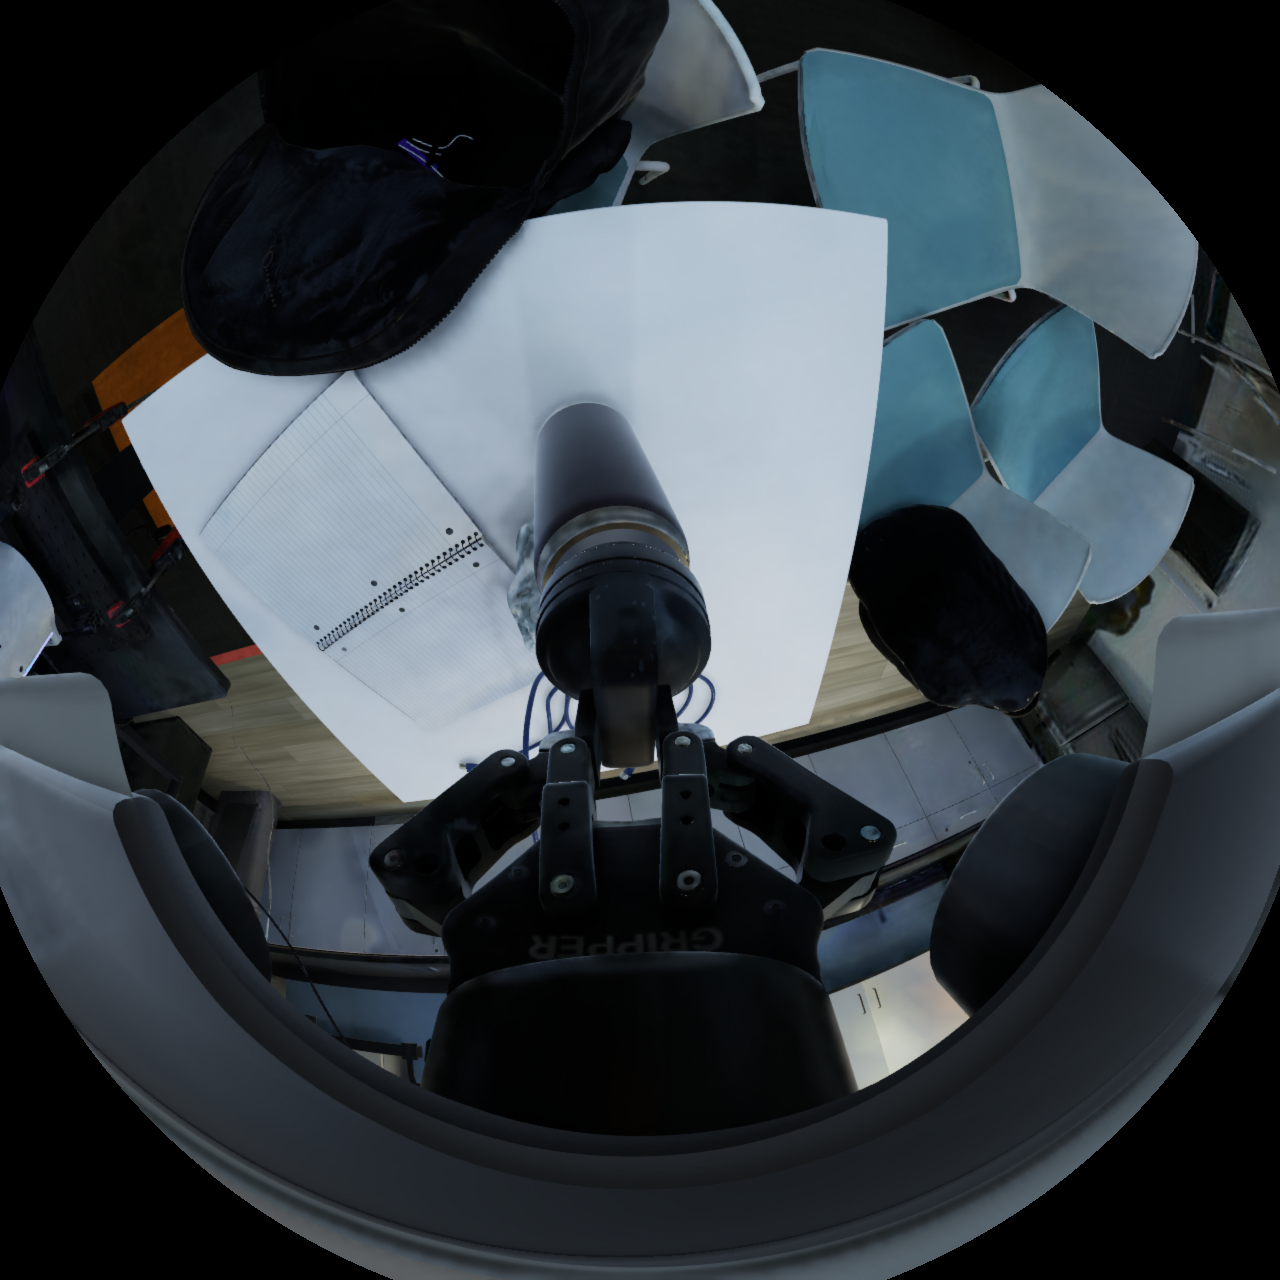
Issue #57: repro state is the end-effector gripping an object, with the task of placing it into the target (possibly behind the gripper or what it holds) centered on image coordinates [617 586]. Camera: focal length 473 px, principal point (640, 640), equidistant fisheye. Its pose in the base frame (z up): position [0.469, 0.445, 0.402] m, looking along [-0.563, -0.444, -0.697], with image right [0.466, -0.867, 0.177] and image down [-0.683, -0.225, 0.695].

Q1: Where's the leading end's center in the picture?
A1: (621, 602)
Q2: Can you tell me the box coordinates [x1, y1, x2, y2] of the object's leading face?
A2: [550, 541, 693, 652]
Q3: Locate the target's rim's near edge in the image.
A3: (604, 530)
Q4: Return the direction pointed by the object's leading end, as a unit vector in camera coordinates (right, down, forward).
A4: [-0.05, -0.70, 0.72]
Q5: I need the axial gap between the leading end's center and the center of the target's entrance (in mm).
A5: 19
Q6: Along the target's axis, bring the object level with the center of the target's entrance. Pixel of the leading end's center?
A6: (616, 578)
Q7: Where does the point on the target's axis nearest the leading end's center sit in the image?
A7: (622, 610)
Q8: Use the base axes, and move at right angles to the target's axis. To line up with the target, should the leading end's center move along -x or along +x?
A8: -x
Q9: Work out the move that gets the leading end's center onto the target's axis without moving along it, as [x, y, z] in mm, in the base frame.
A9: [-4.4, -2.7, 0.0]
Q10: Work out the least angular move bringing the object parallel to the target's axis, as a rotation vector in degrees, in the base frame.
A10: [7, 3, 0]
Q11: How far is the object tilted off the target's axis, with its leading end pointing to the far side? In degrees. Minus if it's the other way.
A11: 1.8
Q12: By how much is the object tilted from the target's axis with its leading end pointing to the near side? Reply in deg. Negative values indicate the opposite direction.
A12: -1.8
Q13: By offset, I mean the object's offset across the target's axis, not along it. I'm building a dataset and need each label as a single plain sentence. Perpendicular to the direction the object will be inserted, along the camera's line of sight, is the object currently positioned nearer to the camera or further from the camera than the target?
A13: It is positioned nearer to the camera.
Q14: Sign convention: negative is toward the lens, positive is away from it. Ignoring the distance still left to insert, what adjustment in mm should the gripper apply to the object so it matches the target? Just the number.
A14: 5
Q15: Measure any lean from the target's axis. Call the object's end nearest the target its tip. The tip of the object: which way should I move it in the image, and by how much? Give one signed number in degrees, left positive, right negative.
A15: 7.1°
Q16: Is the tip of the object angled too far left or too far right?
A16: Too far right
